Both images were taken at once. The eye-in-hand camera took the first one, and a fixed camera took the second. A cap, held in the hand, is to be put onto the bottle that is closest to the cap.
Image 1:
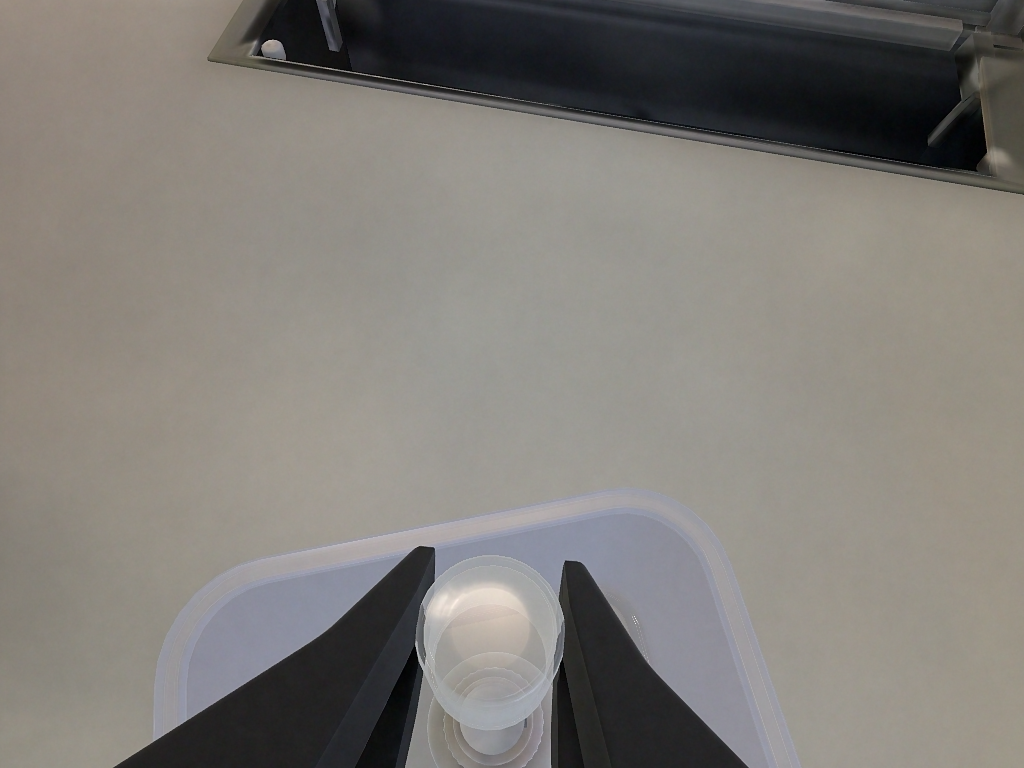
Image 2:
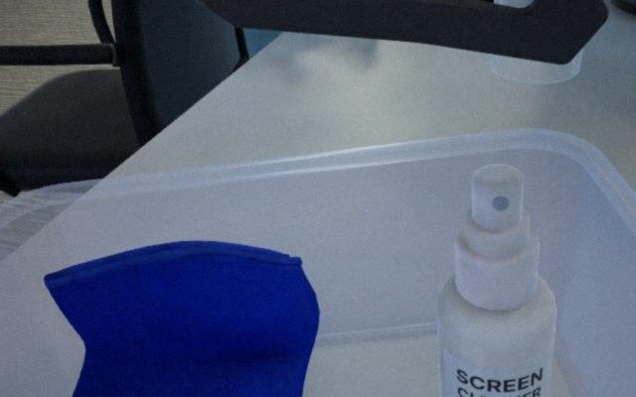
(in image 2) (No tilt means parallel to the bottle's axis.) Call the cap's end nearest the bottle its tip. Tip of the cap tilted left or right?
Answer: Left

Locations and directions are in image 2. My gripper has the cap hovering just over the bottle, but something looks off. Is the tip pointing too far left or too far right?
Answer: Too far left.

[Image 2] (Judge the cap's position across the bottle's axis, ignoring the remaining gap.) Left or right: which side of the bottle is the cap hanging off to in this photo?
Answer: right

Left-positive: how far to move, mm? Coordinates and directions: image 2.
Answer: 7.8 mm

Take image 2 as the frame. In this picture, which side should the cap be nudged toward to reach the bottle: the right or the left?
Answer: It should be nudged toward the left.
